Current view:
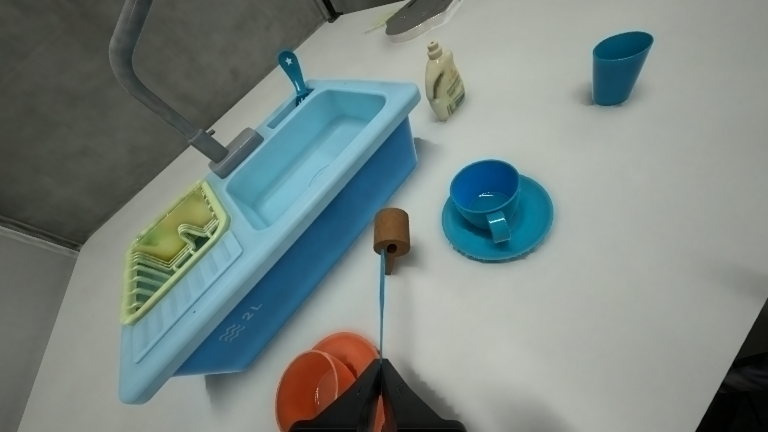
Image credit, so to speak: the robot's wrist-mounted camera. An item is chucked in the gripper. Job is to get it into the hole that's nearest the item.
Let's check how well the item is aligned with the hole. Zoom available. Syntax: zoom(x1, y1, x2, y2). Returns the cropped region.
zoom(320, 200, 420, 300)
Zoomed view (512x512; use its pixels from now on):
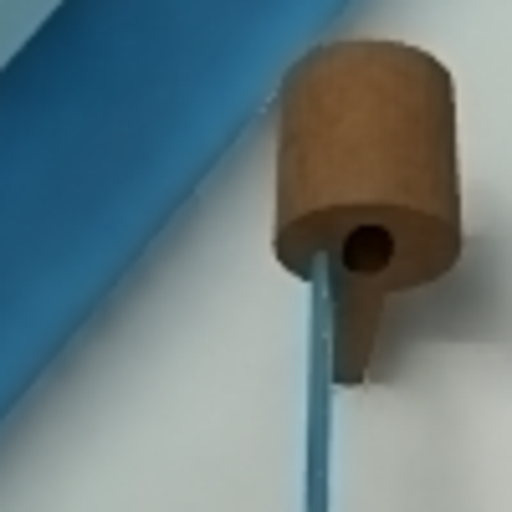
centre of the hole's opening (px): (367,250)
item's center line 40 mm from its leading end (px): (317,487)
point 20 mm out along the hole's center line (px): (368,359)
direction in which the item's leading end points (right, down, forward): [0.02, -0.81, 0.59]
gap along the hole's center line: 1.6 mm
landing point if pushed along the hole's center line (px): (322,245)

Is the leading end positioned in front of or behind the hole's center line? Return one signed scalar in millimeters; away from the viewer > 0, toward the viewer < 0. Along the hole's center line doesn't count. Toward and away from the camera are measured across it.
-1.5
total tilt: 0°
